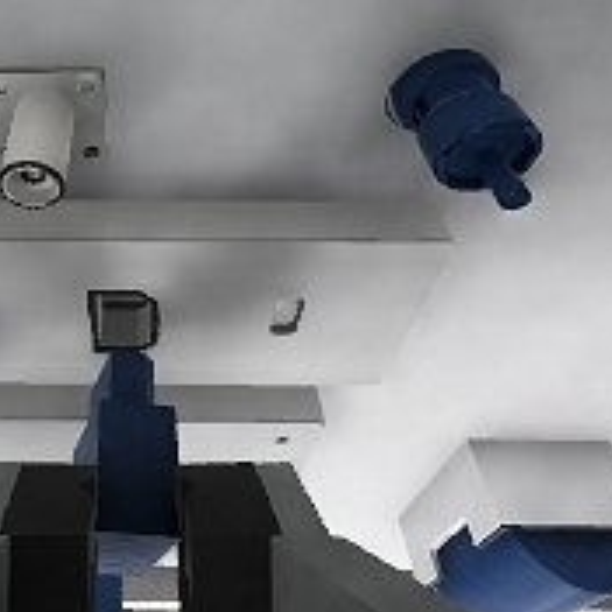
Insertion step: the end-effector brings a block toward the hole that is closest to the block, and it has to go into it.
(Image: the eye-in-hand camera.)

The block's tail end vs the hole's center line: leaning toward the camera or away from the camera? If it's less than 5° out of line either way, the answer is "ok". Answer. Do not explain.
ok
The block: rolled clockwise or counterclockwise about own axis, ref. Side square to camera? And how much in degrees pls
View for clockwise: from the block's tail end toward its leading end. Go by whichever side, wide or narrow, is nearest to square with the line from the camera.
Clockwise, 14°
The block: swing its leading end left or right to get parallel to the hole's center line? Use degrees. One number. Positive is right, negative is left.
+1
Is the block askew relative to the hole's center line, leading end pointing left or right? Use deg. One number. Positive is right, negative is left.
-1
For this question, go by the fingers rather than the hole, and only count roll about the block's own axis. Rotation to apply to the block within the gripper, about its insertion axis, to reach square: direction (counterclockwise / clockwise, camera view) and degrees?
counterclockwise, 14°
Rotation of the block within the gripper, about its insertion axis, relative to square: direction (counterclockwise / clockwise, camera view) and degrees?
clockwise, 14°
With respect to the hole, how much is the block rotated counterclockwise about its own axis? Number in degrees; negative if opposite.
-15
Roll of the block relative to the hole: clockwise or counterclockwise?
Clockwise
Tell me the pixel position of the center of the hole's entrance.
[124, 323]
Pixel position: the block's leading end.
[121, 375]
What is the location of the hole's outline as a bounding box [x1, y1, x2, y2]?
[96, 295, 151, 349]
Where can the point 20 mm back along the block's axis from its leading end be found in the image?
[120, 514]
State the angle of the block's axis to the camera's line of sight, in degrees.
65°
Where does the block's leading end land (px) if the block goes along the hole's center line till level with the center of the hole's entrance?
[123, 322]
